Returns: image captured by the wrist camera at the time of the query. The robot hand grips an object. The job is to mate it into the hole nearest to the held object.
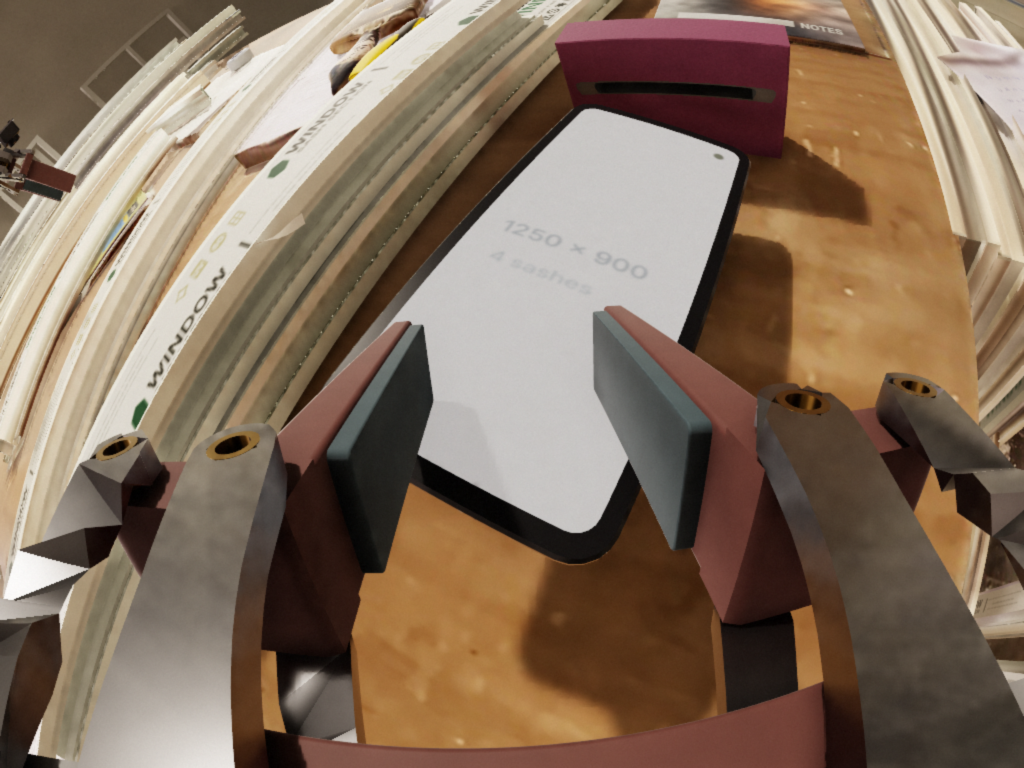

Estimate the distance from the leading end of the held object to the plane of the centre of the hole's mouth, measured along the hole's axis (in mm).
38 mm
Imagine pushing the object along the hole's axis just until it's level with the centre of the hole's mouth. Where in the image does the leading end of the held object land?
(673, 88)
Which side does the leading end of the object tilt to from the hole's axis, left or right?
right
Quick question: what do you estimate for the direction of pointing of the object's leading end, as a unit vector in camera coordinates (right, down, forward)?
[0.48, -0.77, 0.42]
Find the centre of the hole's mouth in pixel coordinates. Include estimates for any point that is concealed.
(673, 88)
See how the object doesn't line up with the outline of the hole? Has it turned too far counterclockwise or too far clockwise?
clockwise
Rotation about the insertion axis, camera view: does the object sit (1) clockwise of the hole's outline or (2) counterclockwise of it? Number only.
1
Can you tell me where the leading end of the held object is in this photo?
(665, 127)
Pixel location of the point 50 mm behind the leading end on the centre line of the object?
(632, 179)
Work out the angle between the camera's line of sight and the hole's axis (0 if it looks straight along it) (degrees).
31 degrees
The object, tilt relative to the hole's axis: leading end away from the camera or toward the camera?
away
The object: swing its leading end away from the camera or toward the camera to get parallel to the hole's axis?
toward
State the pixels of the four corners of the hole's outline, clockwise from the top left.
(593, 82), (755, 88), (755, 99), (596, 93)
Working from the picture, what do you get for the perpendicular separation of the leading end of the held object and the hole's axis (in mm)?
0 mm
